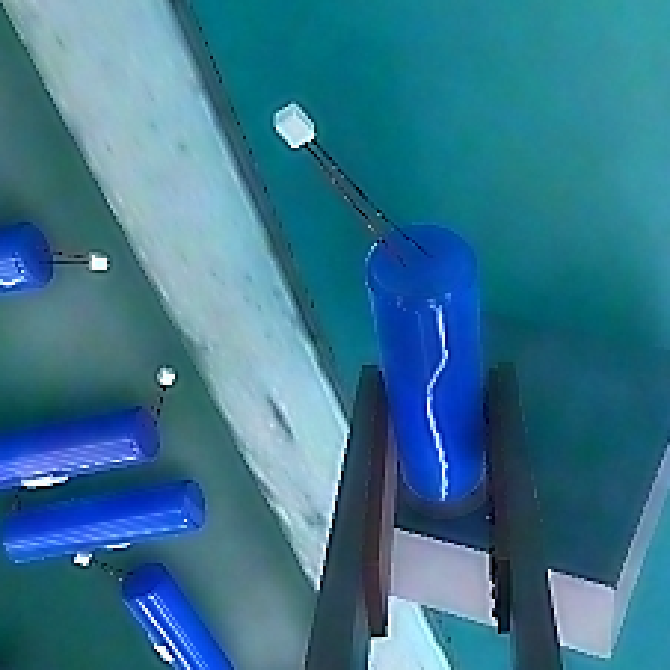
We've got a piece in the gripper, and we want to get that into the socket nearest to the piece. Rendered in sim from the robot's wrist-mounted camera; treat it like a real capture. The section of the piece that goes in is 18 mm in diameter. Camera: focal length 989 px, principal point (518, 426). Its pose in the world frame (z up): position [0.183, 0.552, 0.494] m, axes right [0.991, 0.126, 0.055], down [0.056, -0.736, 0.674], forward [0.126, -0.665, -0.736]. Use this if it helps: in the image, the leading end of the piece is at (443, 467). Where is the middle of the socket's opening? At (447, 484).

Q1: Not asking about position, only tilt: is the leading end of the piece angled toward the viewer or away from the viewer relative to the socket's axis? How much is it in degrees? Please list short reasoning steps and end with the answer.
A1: Leading end at (443, 467)
50 mm back along its center line: (426, 326)
If it were straight, that would be at (425, 274)
The difference has a component of 43.2 px toward the viewer
At about 3.23 px/mm, that's 43.2 / 3.23 = 13.4 mm
Its rear end leans asin(13.4 / 50) = 16° that way, so its leading end points away from the viewer
Answer: 16° away

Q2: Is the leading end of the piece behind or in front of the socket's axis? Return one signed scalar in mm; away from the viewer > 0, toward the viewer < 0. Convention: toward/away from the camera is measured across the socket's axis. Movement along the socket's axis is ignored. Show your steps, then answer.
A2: Leading end at (443, 467), socket at (447, 484)
Gap along the axis ≈ 5.1 mm
Pushed straight in, it lands at (445, 483)
Its miss has a component of 1.0 px away from the viewer
Scale that way ≈ 3.24 px/mm
Offset = 1.0 / 3.24 = 0.3 mm
Answer: 0.3

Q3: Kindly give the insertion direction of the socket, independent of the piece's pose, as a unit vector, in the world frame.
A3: [0.14, -0.99, 0.00]

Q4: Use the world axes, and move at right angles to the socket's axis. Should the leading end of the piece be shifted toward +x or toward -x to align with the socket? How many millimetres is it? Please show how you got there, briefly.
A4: Move to the right ≈ 0.4 mm, along [0.99, 0.14, -0.07]
Move away from the viewer ≈ -0.3 mm, along [-0.07, -0.01, -1.00]
x: 0.4 × 0.99 + -0.3 × -0.07 = 0.4 mm
Answer: 0.4 mm +x

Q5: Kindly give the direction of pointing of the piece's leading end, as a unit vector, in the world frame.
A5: [0.13, -0.95, -0.27]

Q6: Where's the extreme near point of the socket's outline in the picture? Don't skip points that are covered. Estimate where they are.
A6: (450, 518)

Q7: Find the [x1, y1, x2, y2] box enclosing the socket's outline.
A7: [402, 453, 492, 518]

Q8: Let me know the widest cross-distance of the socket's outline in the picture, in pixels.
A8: 91

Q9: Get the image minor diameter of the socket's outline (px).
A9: 64

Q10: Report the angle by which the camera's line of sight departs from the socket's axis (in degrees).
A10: 44

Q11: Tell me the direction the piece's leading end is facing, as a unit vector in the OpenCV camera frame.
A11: [0.00, 0.53, 0.85]

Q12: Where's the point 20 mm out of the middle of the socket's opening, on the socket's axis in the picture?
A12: (441, 417)
